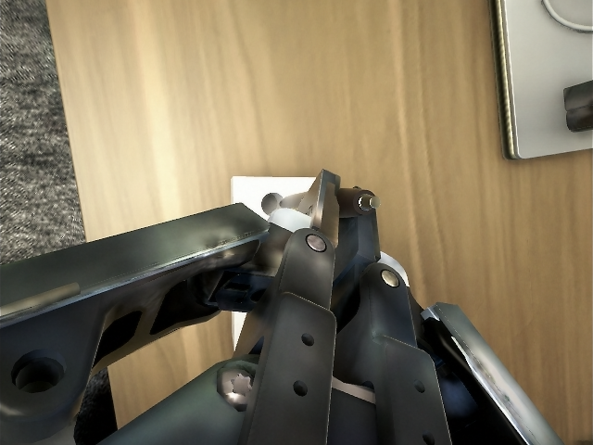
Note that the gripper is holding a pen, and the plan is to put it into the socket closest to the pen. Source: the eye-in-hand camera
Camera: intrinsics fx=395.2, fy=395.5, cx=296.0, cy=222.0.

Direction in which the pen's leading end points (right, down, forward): [-0.20, -0.04, 0.98]

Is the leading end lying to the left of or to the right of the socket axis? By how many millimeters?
Right, 6 mm

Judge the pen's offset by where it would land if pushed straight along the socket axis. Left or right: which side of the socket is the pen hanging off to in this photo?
right
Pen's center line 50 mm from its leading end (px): (301, 203)
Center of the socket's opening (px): (273, 204)
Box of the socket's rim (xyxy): [261, 192, 285, 216]

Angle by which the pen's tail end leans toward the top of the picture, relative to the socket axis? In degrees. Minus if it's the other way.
1.5

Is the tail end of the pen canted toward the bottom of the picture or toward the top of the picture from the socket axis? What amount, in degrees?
Up, 1.5°
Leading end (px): (283, 203)
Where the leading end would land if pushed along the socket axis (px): (283, 203)
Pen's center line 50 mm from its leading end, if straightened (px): (301, 206)
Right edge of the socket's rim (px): (285, 204)
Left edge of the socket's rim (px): (261, 204)
